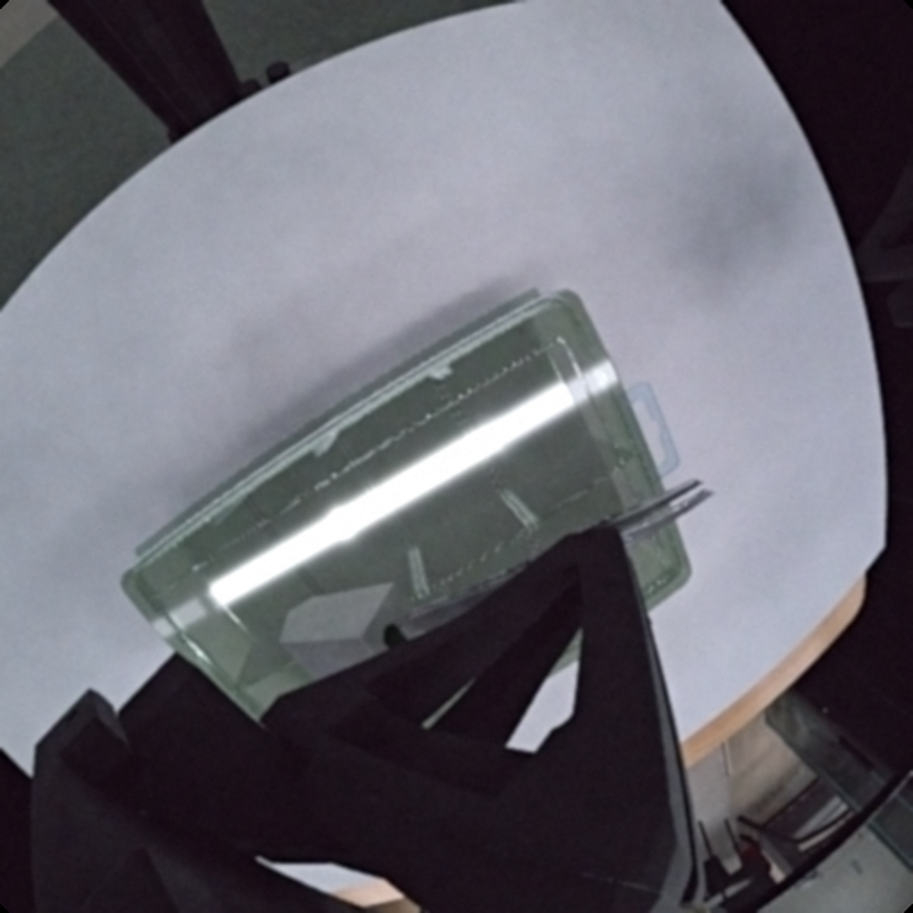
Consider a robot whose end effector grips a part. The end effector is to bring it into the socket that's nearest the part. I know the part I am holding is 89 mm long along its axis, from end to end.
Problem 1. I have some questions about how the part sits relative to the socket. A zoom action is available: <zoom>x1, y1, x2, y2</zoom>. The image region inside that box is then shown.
<zoom>340, 540, 520, 720</zoom>
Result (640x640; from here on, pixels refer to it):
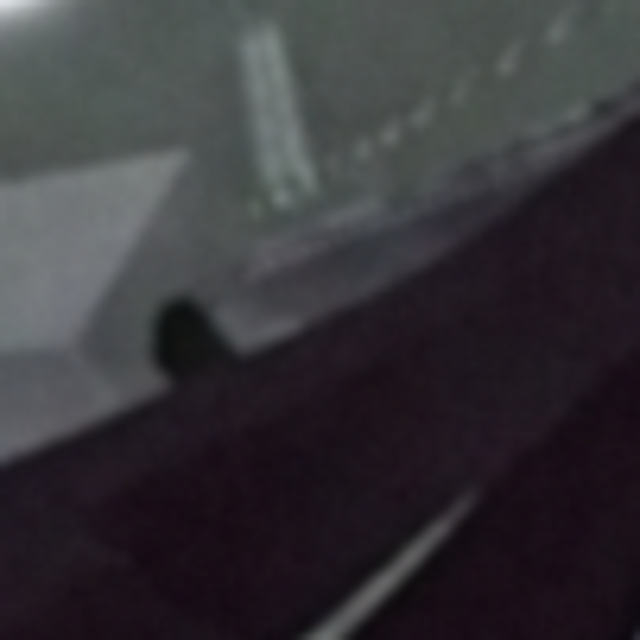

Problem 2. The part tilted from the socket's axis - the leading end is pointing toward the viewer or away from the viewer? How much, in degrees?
15° toward

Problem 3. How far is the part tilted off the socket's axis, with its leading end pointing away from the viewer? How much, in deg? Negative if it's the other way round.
-15
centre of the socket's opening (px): (199, 360)
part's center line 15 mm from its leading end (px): (385, 244)
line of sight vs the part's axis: 64°
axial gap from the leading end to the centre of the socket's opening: 3 mm
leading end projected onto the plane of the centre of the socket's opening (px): (185, 314)
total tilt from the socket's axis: 20°
